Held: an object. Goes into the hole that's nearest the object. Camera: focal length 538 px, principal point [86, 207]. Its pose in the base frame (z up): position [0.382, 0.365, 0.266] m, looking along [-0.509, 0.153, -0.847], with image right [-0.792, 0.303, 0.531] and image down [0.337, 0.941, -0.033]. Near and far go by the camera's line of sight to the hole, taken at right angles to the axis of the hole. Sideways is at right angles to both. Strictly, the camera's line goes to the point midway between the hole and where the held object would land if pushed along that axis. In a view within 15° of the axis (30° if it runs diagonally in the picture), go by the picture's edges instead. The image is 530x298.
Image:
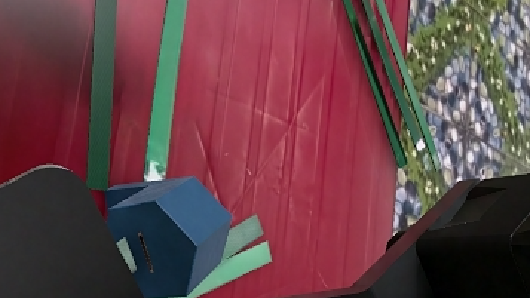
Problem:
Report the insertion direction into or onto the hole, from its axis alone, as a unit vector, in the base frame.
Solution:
[-0.95, 0.00, -0.32]

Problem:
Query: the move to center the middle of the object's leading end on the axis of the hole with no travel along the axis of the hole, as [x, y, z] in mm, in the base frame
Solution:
[-0.1, 3.9, 0.3]

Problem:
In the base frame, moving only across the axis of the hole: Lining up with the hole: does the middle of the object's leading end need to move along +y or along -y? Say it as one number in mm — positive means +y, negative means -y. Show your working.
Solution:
Move toward the bottom of the picture ≈ 3.7 mm, along [-0.13, 0.91, 0.39]
Move to the far side ≈ 1.3 mm, along [0.29, 0.41, -0.86]
y: 3.7 × 0.91 + 1.3 × 0.41 = 3.9 mm
So: 3.9

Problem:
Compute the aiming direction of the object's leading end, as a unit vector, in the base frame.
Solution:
[-0.95, 0.01, -0.31]

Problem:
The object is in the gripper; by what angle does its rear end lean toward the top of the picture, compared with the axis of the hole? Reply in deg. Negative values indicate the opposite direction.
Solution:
1

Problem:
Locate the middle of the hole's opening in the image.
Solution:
[146, 252]

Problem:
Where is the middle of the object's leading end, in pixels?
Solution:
[131, 253]

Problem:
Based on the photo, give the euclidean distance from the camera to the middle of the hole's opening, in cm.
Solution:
25.2 cm

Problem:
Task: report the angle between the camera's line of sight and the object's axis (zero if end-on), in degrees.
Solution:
40°

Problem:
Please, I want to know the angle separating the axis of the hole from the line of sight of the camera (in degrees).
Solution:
38°

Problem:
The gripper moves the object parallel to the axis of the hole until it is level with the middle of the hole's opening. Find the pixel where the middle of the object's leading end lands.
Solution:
[143, 244]
